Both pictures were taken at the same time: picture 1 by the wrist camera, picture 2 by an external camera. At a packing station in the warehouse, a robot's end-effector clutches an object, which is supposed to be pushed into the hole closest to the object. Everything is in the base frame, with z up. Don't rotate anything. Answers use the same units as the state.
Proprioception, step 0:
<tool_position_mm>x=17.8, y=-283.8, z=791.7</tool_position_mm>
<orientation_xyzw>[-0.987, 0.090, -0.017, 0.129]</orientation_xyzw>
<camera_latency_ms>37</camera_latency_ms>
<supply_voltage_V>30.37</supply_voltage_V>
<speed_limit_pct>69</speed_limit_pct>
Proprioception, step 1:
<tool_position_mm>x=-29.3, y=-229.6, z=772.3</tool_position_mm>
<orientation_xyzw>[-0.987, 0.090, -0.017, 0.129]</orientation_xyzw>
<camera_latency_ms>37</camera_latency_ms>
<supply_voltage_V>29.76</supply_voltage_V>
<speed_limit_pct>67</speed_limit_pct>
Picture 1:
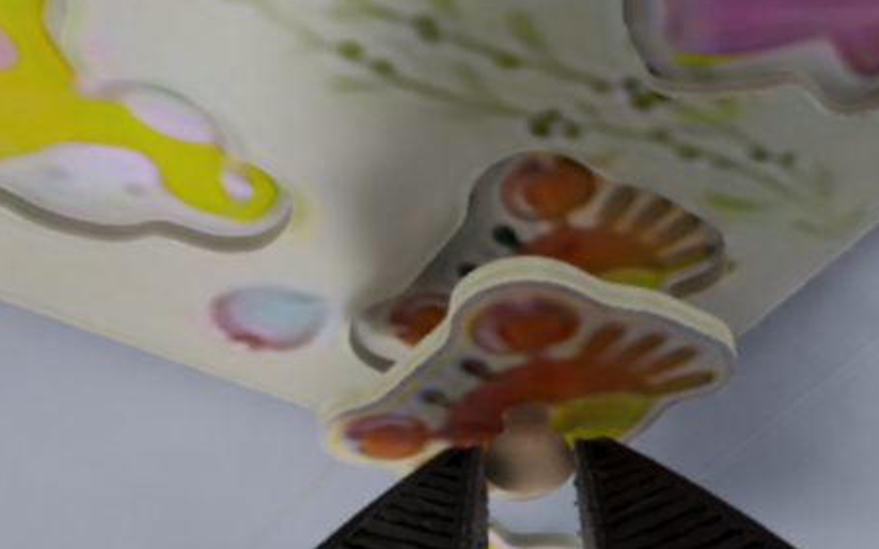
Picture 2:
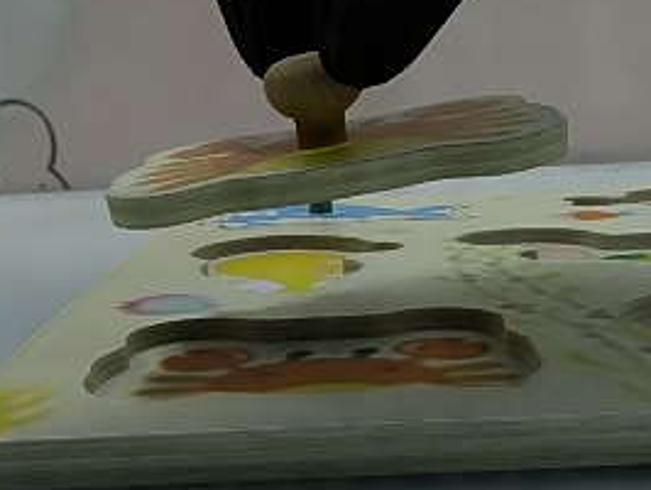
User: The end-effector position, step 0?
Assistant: x=17.8, y=-283.8, z=791.7
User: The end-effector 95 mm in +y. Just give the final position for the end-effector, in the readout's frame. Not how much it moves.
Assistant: x=-29.3, y=-134.6, z=772.3
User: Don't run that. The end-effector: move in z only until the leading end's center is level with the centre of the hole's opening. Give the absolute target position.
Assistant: x=-29.3, y=-229.6, z=749.3
